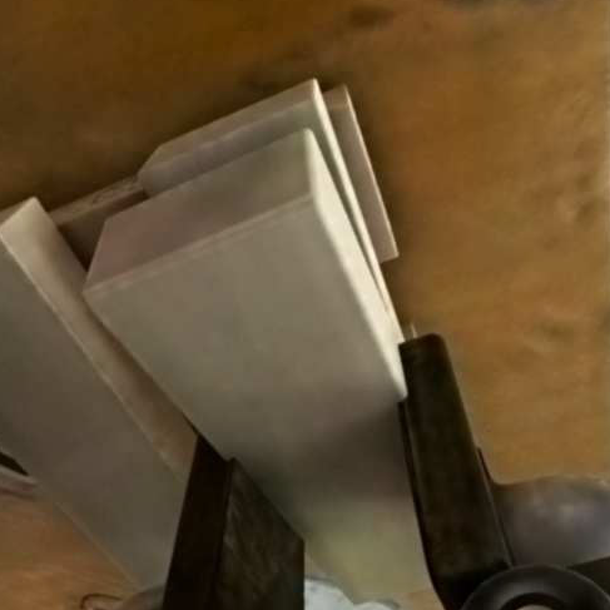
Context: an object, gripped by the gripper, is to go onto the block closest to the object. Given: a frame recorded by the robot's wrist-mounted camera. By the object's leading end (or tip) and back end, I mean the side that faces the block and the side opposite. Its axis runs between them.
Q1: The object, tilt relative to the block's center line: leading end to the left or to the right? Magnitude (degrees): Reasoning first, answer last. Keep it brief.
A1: Leading end at (334, 399)
10 mm back along its center line: (340, 451)
If it were straight, that would be at (336, 442)
The difference has a component of 3.8 px to the right
At about 7.3 px/mm, that's 3.8 / 7.3 = 0.5 mm
Its back end leans asin(0.5 / 10) = 3° that way, so its leading end points to the left
Answer: 3° left
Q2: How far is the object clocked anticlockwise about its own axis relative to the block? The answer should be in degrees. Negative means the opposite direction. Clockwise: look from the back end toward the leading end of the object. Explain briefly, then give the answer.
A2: Across its leading end, its midline runs from (260, 424) to (412, 373)
Matched to the block, that would run from (259, 423) to (413, 375)
So it's rolled about 2° anticlockwise
Answer: 2
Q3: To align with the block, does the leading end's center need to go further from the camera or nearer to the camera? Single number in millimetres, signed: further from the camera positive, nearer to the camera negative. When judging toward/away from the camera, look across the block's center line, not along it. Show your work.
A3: Leading end at (334, 399), block at (329, 376)
Gap along the axis ≈ 7.2 mm
Pushed straight on, it lands at (333, 373)
Its miss has a component of 3.2 px nearer to the camera
Scale that way ≈ 5.29 px/mm
Offset = 3.2 / 5.29 = 0.6 mm
Answer: 0.6
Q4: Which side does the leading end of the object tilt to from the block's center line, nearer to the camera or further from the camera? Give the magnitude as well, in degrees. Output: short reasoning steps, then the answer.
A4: If it were straight, the object would be seen about 36° from end-on
It's seen about 46° from end-on
Its back end leans 46 - 36 = 10° further from the camera, so its leading end points nearer to the camera
Answer: 10° nearer
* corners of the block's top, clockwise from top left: (130, 172), (317, 92), (459, 510), (336, 542)
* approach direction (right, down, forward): [-0.02, -0.62, 0.78]
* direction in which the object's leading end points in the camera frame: [-0.08, -0.75, 0.66]
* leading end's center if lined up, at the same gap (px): (330, 403)
